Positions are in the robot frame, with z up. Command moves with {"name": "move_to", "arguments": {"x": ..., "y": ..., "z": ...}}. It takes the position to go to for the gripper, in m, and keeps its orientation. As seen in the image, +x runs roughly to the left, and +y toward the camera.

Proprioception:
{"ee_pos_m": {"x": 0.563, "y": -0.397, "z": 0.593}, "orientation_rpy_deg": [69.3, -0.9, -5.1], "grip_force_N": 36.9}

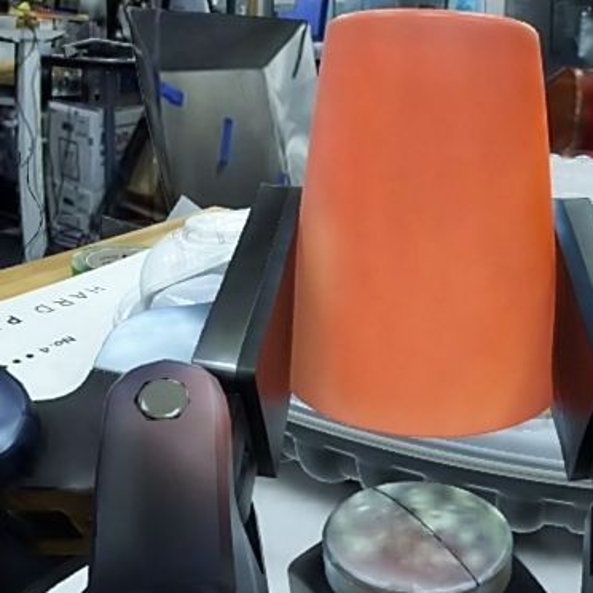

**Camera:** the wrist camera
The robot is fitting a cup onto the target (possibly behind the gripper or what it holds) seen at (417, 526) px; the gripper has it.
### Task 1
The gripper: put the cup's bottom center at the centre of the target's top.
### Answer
{"name": "move_to", "arguments": {"x": 0.564, "y": -0.393, "z": 0.565}}
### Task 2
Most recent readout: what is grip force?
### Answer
36.9 N
